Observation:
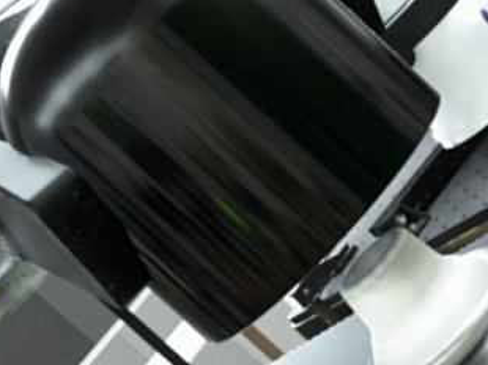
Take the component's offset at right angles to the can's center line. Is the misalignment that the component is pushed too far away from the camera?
No
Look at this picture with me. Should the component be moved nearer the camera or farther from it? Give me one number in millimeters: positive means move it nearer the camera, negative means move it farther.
-4.7 mm
